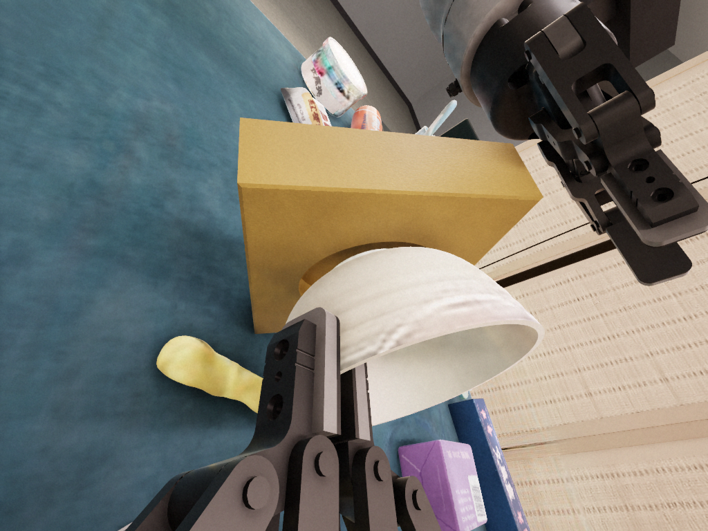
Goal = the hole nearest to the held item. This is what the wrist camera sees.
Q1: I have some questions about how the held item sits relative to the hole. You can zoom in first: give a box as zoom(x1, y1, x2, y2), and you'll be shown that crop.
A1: zoom(190, 100, 520, 430)
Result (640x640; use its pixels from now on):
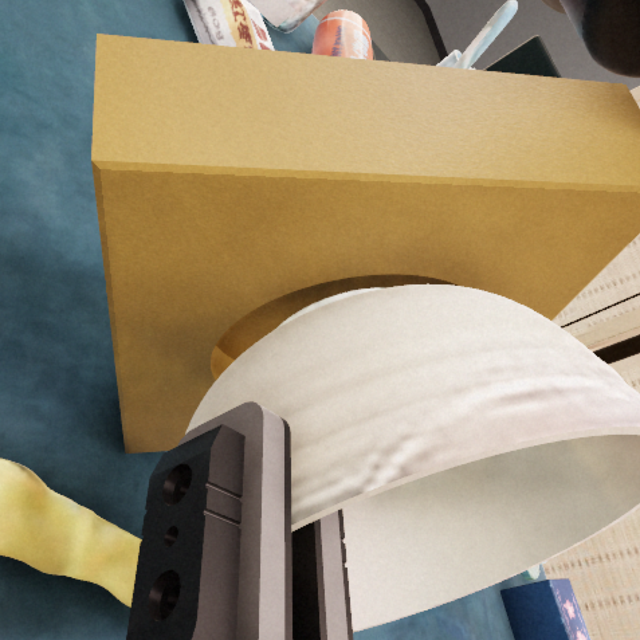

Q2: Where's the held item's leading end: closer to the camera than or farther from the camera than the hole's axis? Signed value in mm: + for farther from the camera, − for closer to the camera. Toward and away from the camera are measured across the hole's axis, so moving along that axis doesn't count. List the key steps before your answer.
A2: Leading end at (344, 348), hole at (350, 354)
Gap along the axis ≈ 6.6 mm
Pushed straight in, it lands at (340, 327)
Its miss has a component of 27.4 px closer to the camera
Scale that way ≈ 1.57 px/mm
Offset = 27.4 / 1.57 = 17.5 mm
So: -17.5

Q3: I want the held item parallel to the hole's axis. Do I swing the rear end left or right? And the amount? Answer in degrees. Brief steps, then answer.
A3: Leading end at (344, 348)
50 mm back along its center line: (409, 521)
If it were straight, that would be at (380, 533)
The difference has a component of 30.9 px right
At about 4.27 px/mm, that's 30.9 / 4.27 = 7.2 mm
Its rear end leans asin(7.2 / 50) = 8° that way, so its leading end points left
So: Left, 8°

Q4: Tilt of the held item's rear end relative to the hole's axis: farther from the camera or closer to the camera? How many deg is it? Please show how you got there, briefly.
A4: If it were straight, the held item would be seen about 63° from end-on
It's seen about 59° from end-on
Its rear end leans 63 - 59 = 4° closer to the camera, so its leading end points farther from the camera
So: Closer, 4°
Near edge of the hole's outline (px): (336, 279)
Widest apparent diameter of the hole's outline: 282 px
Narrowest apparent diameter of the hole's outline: 126 px
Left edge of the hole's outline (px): (215, 379)
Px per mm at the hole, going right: 3.3
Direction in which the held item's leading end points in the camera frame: [-0.28, -0.78, 0.57]
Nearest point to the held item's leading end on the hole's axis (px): (354, 373)
